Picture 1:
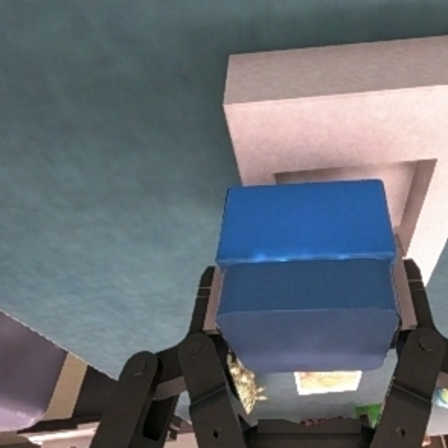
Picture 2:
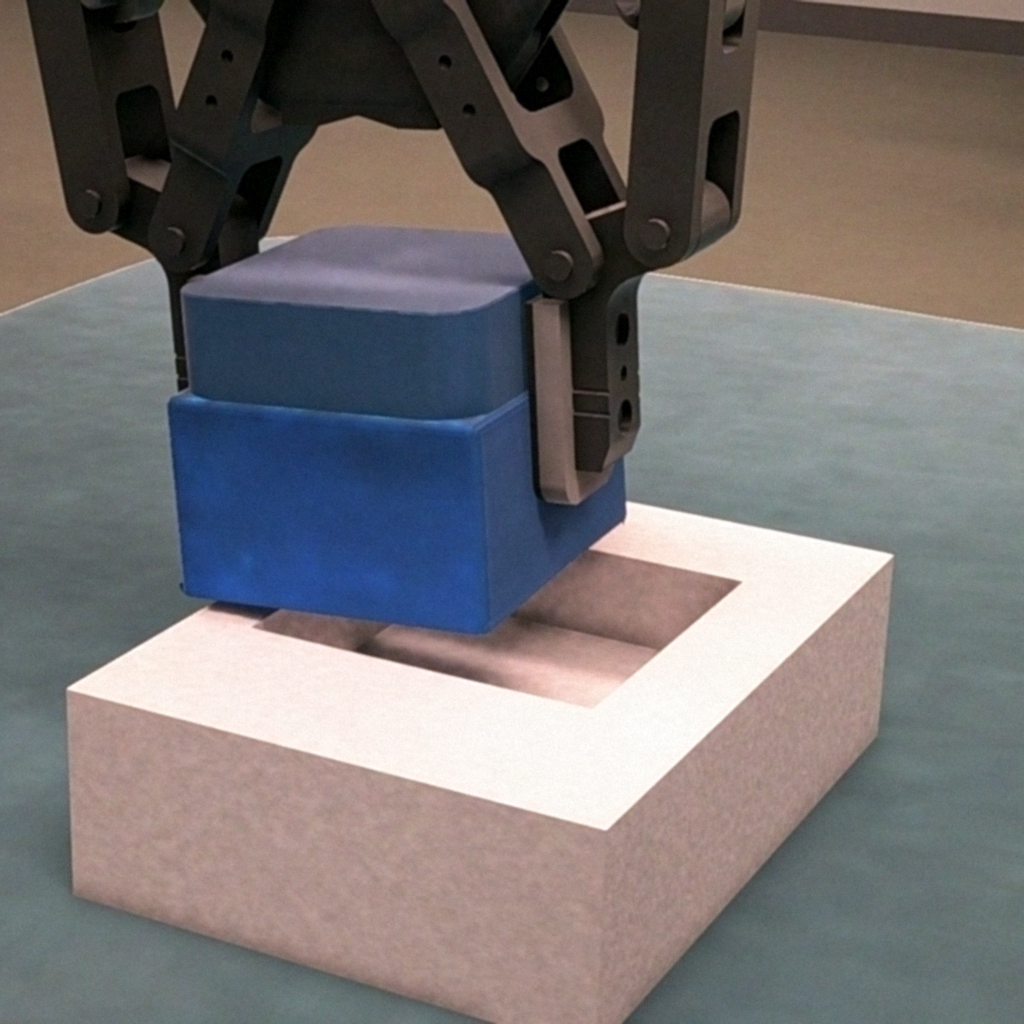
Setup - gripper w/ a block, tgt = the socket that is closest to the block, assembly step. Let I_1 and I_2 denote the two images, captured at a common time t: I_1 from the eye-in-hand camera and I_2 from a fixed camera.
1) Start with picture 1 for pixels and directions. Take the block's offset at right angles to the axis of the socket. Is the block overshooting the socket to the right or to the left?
left
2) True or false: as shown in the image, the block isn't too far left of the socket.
False
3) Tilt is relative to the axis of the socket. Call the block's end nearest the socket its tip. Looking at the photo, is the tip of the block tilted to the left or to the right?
To the right.
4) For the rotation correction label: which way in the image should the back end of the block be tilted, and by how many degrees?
Right, 5°
